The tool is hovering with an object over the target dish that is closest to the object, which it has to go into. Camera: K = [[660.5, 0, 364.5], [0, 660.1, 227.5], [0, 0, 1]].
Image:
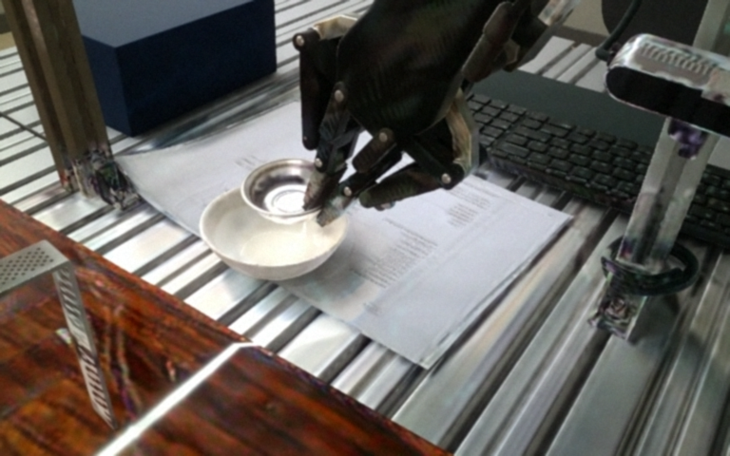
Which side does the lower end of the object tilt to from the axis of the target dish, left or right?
right
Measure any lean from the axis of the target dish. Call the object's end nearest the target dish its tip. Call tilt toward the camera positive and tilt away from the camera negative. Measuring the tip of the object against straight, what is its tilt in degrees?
-4°
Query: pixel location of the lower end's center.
(292, 203)
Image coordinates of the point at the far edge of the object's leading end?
(290, 182)
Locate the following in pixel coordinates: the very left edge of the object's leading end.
(256, 205)
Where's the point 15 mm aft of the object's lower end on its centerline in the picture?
(290, 185)
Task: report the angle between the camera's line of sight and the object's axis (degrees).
52 deg
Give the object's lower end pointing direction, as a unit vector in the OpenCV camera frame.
[0.00, 0.76, 0.65]
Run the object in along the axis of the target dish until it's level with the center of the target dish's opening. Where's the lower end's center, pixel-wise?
(292, 220)
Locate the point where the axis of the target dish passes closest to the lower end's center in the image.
(273, 203)
